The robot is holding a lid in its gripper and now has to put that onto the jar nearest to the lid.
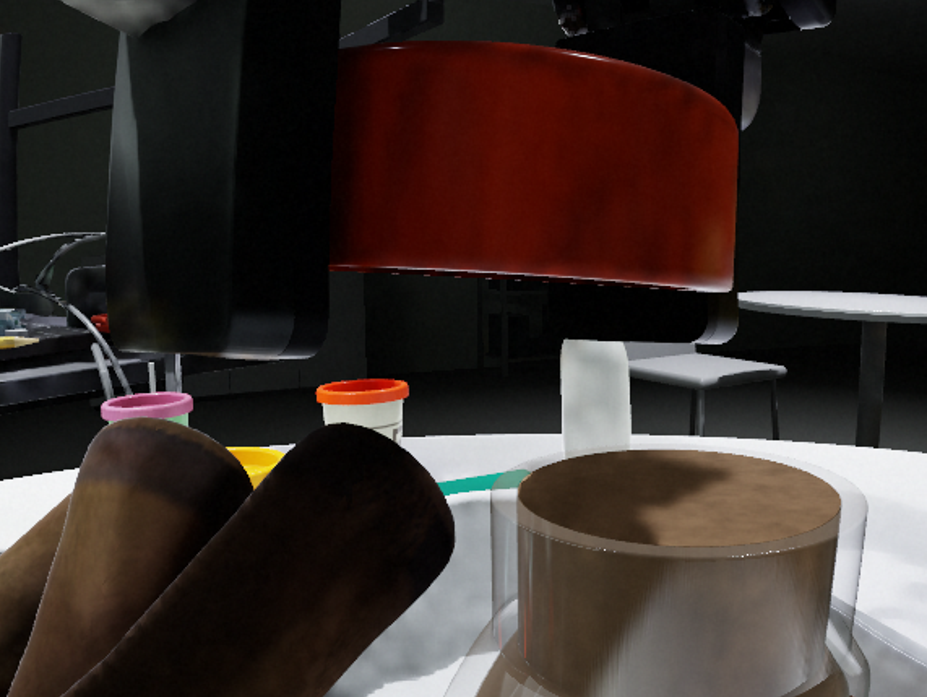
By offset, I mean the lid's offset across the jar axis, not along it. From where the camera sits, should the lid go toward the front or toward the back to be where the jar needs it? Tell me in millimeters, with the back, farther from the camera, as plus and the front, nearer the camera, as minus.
+6 mm
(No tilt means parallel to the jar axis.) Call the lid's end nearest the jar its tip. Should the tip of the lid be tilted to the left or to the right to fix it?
The tip should be tilted to the right.
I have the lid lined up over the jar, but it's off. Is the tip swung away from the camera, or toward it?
Toward the camera.
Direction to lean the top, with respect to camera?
Toward the camera.
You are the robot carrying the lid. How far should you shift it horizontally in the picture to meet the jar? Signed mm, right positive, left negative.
+19 mm
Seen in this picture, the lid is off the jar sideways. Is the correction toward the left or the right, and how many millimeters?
Toward the right, 19 mm
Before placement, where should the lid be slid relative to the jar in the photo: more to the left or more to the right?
It should be slid more to the right.
